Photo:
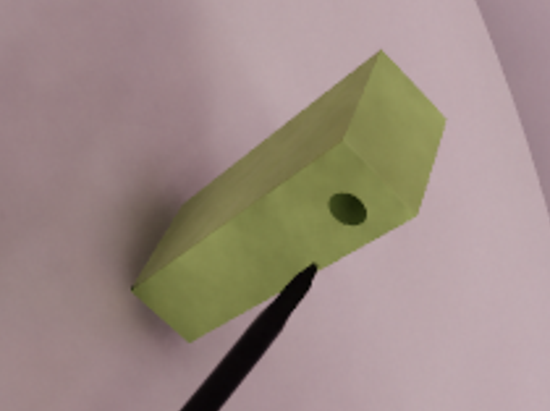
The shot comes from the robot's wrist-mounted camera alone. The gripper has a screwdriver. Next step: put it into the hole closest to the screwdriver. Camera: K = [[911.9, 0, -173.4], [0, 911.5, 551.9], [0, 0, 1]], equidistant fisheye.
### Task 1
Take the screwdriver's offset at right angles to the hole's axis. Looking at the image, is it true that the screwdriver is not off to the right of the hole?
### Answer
Yes
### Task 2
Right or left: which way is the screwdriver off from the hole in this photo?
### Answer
It's off to the left.
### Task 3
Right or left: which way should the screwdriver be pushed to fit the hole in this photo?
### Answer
It should be pushed to the right.
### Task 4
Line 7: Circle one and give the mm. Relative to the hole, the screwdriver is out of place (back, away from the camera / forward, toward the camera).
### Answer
Back, away from the camera, 4.0 mm
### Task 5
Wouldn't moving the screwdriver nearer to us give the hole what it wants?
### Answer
Yes
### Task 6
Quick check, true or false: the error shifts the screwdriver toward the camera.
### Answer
False
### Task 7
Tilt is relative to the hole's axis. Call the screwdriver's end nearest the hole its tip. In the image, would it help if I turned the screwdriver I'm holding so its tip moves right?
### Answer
No
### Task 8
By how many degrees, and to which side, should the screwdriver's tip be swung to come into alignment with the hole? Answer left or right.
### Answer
9 degrees, left
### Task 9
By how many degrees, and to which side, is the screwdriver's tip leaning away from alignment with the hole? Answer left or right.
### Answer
9 degrees, right
